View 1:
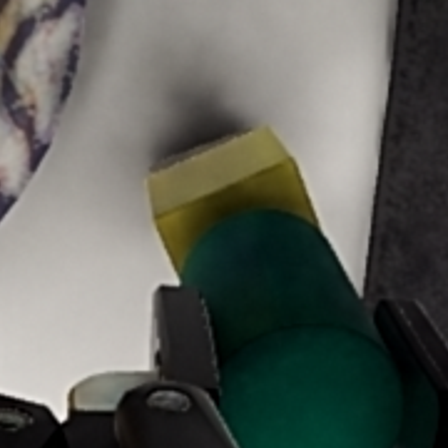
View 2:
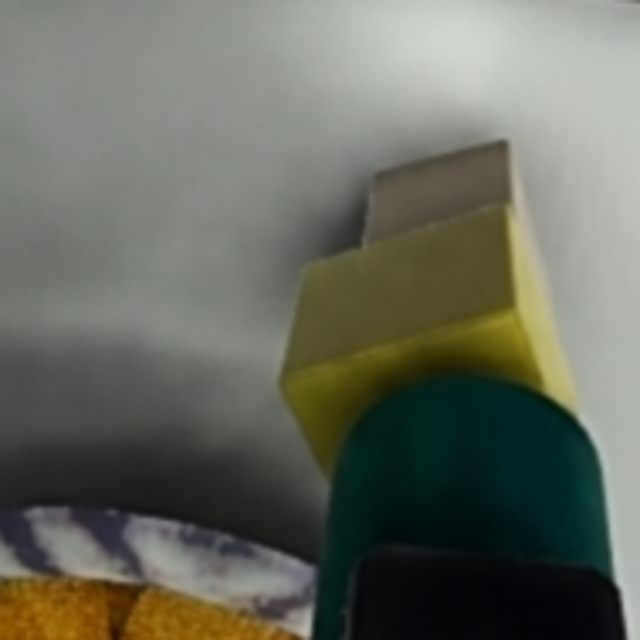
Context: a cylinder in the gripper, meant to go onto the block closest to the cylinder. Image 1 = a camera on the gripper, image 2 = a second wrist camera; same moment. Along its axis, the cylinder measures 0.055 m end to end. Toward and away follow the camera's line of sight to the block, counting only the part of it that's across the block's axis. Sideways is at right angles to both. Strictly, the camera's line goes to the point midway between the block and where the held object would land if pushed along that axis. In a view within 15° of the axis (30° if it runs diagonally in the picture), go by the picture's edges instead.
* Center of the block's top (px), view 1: (250, 254)
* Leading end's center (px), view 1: (259, 283)
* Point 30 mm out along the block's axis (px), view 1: (282, 312)
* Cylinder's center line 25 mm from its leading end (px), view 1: (278, 339)
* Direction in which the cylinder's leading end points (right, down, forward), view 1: [0.01, -0.33, 0.94]
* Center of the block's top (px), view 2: (438, 450)
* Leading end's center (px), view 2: (468, 483)
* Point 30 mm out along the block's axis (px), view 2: (431, 627)
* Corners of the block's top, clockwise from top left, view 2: (273, 381), (521, 309), (592, 514), (366, 572)
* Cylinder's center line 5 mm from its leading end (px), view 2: (468, 513)
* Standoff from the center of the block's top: 7 mm
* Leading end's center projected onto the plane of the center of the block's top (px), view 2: (468, 447)
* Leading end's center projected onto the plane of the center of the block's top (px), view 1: (253, 271)

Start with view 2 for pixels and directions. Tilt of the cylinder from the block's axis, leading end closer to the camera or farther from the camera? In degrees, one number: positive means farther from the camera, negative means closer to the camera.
-4

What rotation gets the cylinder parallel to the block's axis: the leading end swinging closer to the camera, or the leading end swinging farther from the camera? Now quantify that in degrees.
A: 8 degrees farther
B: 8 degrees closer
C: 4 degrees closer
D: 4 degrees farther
D

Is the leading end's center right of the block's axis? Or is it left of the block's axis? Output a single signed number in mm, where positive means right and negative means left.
4

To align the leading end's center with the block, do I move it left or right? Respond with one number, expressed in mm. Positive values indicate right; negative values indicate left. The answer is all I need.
-4
